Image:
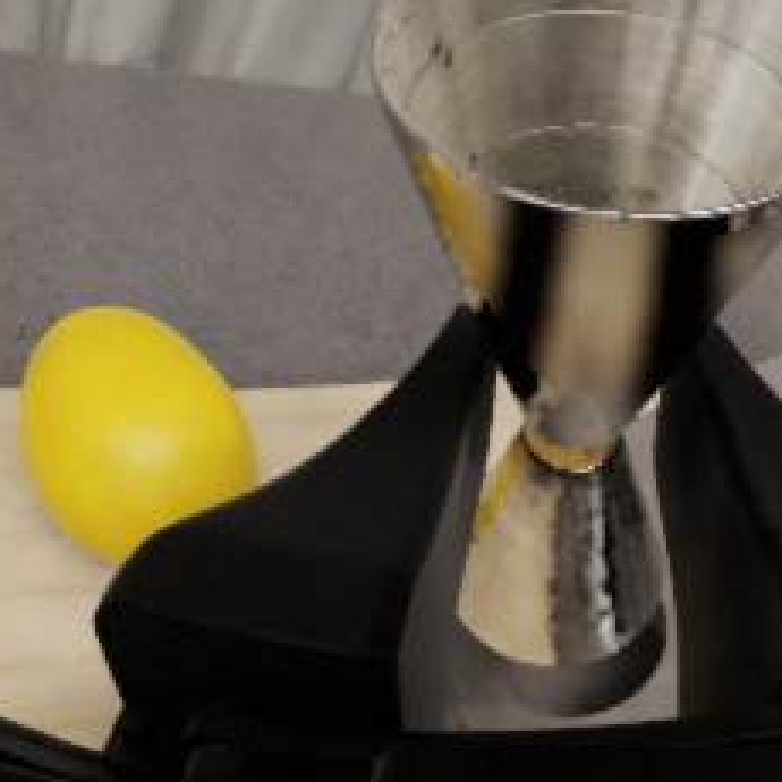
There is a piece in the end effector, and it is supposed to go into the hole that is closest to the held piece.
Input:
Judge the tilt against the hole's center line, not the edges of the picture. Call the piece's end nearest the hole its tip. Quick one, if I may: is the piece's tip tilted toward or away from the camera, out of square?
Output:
Away
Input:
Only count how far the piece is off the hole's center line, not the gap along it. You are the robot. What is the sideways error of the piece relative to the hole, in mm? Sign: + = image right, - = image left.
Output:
+1.6 mm
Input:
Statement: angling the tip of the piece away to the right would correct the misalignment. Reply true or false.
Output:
true
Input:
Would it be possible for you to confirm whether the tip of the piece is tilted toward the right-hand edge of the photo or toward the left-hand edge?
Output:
It is tilted toward the left-hand edge.
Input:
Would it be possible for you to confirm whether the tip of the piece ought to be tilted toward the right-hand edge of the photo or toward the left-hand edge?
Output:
It ought to be tilted toward the right-hand edge.
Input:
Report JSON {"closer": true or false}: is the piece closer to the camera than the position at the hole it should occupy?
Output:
{"closer": true}
